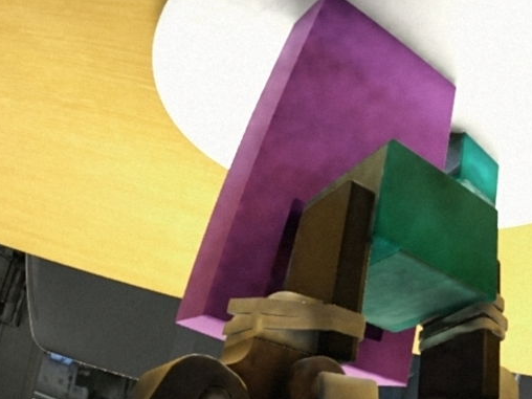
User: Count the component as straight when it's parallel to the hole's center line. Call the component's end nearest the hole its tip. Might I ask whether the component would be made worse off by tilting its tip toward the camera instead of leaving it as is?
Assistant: Yes
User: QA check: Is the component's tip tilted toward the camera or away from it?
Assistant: The tip is tilted 1.8° toward the camera.
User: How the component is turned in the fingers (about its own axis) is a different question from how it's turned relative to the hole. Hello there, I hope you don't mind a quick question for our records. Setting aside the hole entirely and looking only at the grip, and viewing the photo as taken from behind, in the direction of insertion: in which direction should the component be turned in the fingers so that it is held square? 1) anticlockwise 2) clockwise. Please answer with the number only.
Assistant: 1
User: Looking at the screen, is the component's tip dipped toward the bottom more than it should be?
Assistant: Yes
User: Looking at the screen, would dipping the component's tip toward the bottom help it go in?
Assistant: No
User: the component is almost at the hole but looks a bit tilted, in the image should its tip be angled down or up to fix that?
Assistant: its tip should be angled up.
